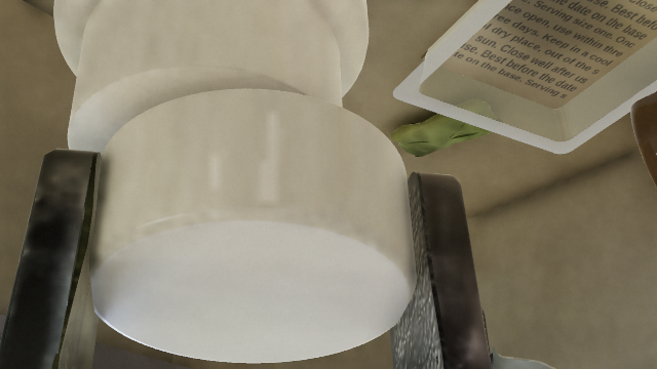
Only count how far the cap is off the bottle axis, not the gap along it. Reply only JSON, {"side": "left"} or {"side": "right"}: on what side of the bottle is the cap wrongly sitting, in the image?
{"side": "right"}
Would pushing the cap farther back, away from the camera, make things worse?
Yes
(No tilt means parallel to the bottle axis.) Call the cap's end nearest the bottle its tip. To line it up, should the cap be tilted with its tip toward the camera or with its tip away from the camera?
Tilt it 2° with its tip toward the camera.
